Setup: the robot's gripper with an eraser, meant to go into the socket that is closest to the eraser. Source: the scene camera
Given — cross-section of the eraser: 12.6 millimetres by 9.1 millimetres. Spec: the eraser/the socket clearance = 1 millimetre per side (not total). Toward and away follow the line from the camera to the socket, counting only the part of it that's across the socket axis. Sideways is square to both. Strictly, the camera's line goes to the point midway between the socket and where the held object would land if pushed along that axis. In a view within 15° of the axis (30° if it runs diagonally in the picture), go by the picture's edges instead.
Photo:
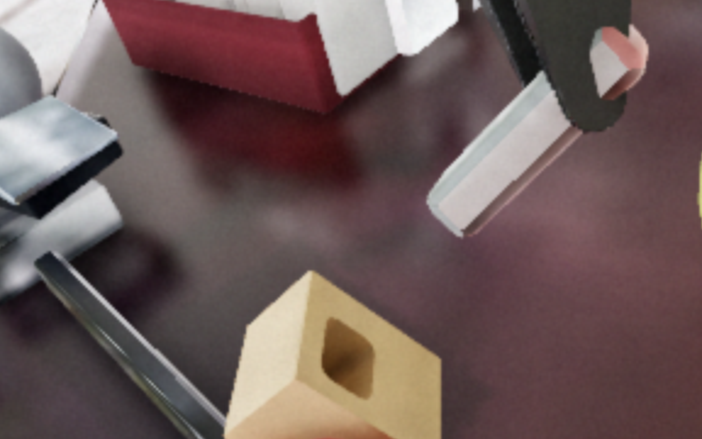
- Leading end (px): (449, 211)
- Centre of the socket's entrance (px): (348, 357)
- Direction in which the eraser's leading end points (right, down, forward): [-0.62, 0.54, 0.57]
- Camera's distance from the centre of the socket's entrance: 14.7 cm
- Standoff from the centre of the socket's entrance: 30 mm

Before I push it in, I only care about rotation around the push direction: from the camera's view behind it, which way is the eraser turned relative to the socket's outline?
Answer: Clockwise

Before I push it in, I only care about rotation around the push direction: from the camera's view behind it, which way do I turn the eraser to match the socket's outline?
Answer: Counterclockwise

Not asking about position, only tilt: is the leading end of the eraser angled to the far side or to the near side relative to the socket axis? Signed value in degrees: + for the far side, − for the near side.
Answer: +0.7

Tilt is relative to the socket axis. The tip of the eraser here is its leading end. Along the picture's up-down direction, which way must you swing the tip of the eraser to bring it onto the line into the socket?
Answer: Upward
